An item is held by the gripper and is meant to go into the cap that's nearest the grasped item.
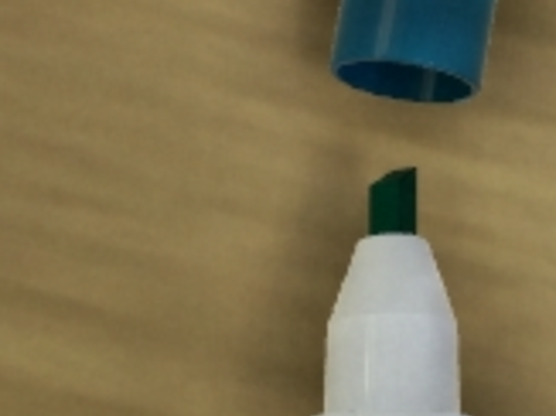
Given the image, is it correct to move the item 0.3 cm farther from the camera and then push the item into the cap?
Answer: Not yet. Tilt the item's tail end 9° left and 4° farther from the camera, pivoting on its leading end. Then make that move, and push it straight in.

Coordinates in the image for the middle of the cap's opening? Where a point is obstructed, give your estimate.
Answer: (404, 82)

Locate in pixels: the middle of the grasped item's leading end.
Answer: (397, 164)

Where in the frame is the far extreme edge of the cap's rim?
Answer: (401, 99)

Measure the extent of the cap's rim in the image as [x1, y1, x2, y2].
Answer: [336, 60, 472, 101]

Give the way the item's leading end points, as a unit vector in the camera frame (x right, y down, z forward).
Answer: [0.02, -1.00, 0.06]

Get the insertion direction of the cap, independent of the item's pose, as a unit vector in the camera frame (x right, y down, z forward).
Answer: [0.17, -0.99, -0.03]

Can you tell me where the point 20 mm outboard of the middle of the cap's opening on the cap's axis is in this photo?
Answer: (368, 289)

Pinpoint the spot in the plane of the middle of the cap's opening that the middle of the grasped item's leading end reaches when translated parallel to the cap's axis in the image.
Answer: (413, 76)
